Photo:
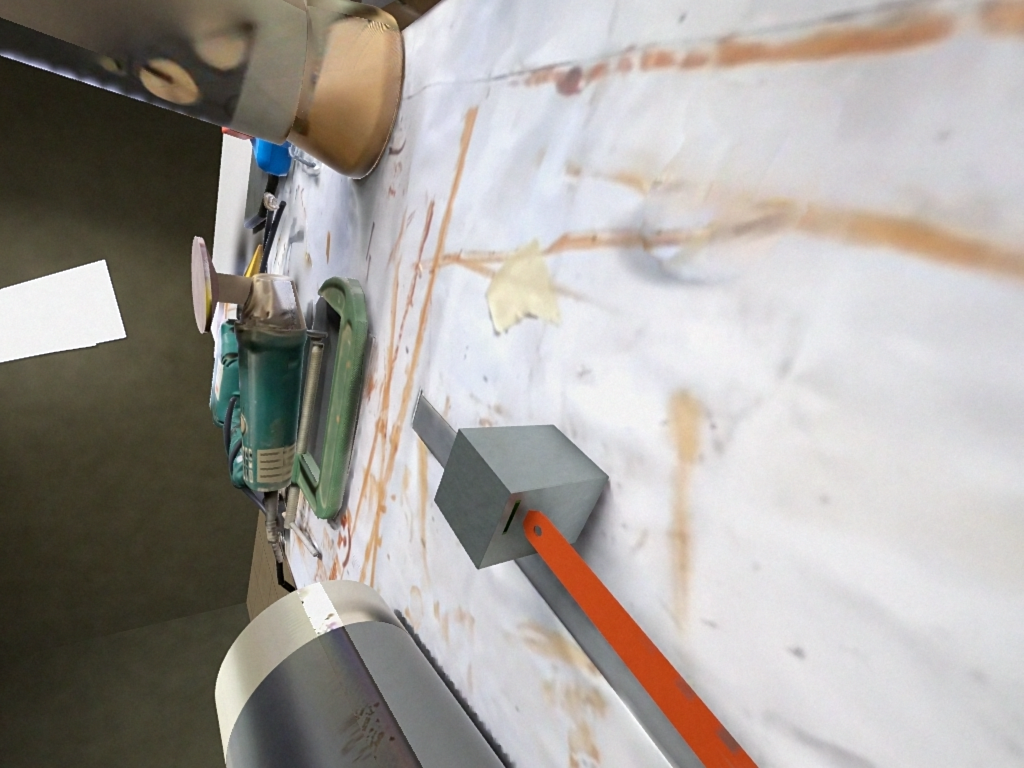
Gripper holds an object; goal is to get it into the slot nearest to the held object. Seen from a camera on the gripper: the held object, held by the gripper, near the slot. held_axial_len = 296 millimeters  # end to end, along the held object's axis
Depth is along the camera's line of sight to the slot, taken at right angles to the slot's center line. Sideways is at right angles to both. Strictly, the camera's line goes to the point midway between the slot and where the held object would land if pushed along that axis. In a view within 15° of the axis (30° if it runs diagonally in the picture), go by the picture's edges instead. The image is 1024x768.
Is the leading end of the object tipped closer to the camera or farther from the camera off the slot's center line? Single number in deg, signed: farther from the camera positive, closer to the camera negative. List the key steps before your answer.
If it were straight, the object would be seen about 60° from end-on
It's seen about 65° from end-on
Its tail end leans 65 - 60 = 5° farther from the camera, so its leading end points closer to the camera
Answer: -5

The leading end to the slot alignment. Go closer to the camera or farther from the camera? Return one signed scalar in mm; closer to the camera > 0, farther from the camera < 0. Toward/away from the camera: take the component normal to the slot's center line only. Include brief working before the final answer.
Leading end at [526, 516], slot at [511, 517]
Gap along the axis ≈ 1.6 mm
Pushed straight in, it lands at [523, 512]
Its miss has a component of 4.7 px farther from the camera
Scale that way ≈ 1.48 px/mm
Offset = 4.7 / 1.48 = 3.2 mm
Answer: +3.2
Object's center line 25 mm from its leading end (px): [572, 572]
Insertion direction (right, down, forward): [-0.54, -0.50, 0.68]
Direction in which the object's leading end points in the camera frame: [-0.57, -0.55, 0.61]
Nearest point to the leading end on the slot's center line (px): [513, 520]
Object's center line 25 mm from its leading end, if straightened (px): [570, 571]
